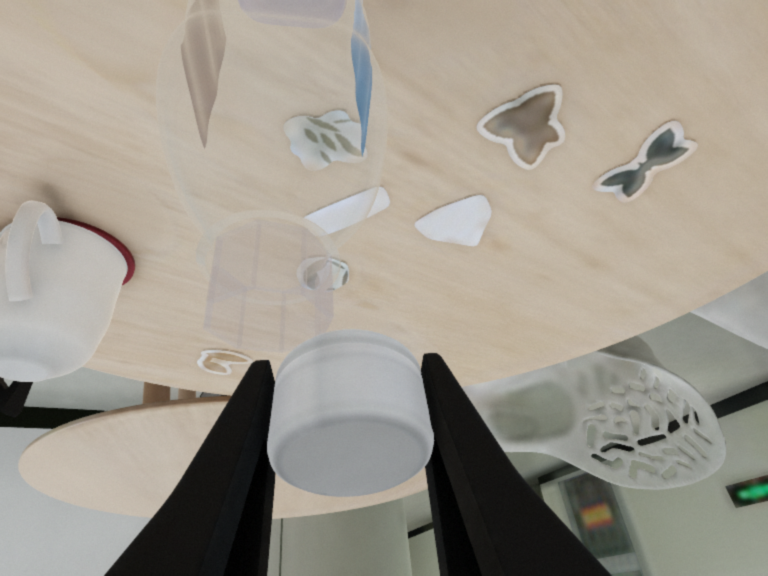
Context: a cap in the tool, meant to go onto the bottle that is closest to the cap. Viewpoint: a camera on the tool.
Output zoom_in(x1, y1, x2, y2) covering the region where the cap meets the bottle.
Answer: zoom_in(70, 136, 510, 576)
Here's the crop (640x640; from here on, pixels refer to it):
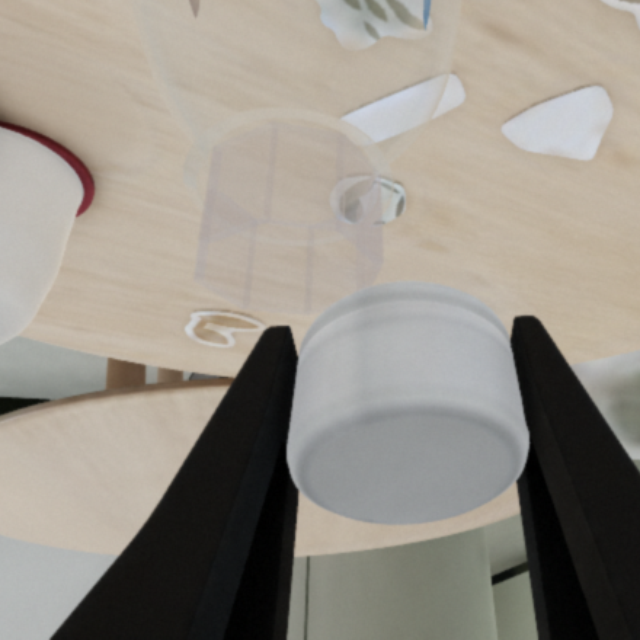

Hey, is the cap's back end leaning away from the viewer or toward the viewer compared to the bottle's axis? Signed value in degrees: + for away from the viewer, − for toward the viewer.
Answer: -13.7

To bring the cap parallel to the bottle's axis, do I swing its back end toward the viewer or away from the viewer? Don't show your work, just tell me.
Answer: away

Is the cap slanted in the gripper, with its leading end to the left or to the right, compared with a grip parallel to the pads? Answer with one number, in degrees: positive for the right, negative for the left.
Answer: -0.5

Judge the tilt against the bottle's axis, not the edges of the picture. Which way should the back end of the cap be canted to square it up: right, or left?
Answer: It should be canted right.

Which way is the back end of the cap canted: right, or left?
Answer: It's canted left.

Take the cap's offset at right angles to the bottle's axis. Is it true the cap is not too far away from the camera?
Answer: No

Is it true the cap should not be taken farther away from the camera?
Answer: Yes

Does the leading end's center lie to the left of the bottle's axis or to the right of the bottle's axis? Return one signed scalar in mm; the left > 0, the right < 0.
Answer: -17.5

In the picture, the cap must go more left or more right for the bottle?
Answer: More left
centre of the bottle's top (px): (288, 271)
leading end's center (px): (406, 345)
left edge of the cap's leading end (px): (304, 345)
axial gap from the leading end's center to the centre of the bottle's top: 6.4 mm
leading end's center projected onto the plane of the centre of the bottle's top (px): (404, 308)
